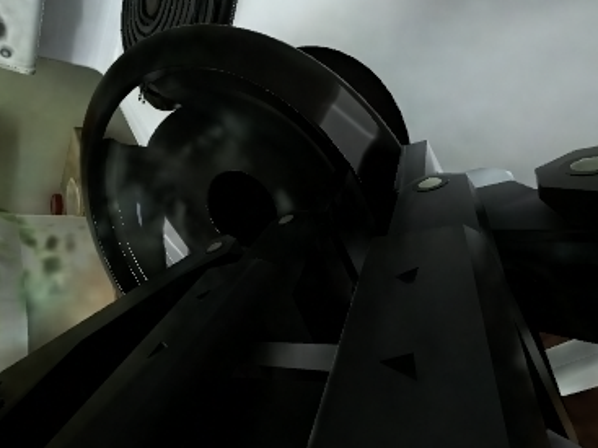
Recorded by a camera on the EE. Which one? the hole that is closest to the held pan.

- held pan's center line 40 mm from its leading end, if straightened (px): [180, 220]
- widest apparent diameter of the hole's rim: 241 px
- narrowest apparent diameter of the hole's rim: 194 px
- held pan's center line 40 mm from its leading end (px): [196, 244]
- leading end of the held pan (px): [241, 209]
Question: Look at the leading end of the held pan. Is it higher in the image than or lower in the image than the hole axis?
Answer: lower
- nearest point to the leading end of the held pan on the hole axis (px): [221, 165]
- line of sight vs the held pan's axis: 41.1°
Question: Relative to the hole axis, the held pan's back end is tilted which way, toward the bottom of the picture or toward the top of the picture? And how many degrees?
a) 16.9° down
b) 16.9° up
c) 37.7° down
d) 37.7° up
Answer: a
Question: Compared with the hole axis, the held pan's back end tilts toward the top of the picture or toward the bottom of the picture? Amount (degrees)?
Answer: down, 16.9°
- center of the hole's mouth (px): [287, 162]
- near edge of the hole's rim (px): [411, 142]
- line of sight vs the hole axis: 39.3°
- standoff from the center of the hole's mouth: 64.8 mm
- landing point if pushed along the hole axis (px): [307, 197]
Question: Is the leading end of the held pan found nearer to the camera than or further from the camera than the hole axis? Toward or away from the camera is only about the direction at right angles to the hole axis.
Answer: nearer
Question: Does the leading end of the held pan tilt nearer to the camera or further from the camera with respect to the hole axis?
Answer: further
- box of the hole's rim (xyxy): [218, 47, 413, 285]
